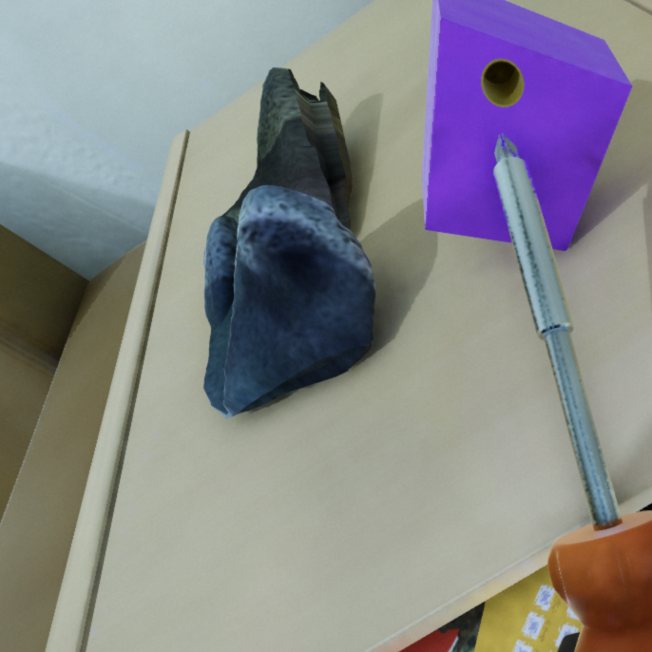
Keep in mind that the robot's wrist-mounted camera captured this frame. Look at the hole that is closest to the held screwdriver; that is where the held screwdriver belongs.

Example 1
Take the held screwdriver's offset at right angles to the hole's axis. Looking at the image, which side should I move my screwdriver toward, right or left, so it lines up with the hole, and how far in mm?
Right, 4.0 mm
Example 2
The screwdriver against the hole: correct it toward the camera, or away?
toward the camera
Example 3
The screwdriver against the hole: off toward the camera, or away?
away
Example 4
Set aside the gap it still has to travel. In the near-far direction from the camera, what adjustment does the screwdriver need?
Move it nearer the camera.
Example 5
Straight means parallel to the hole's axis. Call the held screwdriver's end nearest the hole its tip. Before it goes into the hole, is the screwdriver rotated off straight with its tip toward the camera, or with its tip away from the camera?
It's rotated with its tip toward the camera.
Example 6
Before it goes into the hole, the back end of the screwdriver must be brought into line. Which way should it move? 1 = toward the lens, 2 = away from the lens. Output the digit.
1
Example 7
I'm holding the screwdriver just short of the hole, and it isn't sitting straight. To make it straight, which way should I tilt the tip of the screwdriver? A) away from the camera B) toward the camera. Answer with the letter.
A
